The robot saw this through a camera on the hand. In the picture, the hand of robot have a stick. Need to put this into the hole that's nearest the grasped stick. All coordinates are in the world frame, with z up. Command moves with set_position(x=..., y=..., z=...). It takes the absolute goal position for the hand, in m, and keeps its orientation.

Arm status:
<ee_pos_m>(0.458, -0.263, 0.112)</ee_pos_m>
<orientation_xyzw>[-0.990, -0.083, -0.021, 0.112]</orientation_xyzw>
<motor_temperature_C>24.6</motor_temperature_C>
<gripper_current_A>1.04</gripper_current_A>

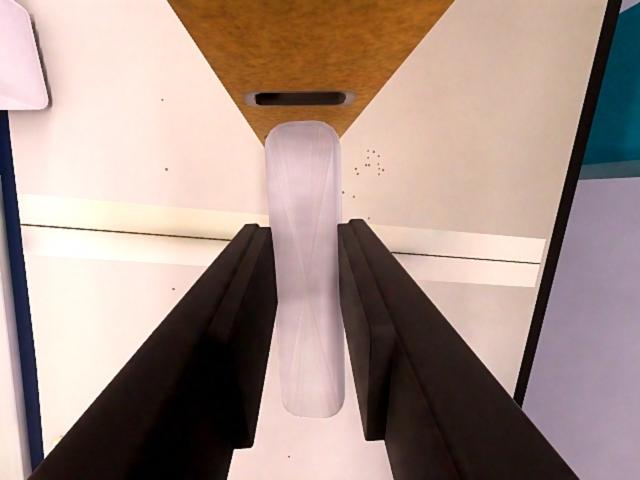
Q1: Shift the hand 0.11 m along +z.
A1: set_position(x=0.458, y=-0.263, z=0.222)
